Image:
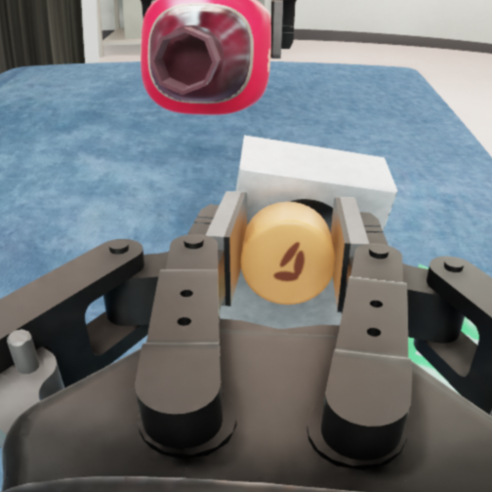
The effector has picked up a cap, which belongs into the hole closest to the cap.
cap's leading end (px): (287, 243)
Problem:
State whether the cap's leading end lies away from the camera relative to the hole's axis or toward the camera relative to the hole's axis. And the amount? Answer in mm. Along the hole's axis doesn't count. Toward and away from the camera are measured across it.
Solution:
toward, 2.2 mm
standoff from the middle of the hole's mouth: 6.4 mm
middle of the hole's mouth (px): (302, 235)
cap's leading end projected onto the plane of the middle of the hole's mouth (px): (287, 231)
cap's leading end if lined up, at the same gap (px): (303, 247)
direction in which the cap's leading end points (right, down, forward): [-0.02, -0.26, 0.97]
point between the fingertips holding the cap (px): (289, 229)
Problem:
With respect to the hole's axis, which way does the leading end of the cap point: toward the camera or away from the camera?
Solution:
away
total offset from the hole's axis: 5.9 mm
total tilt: 16 degrees
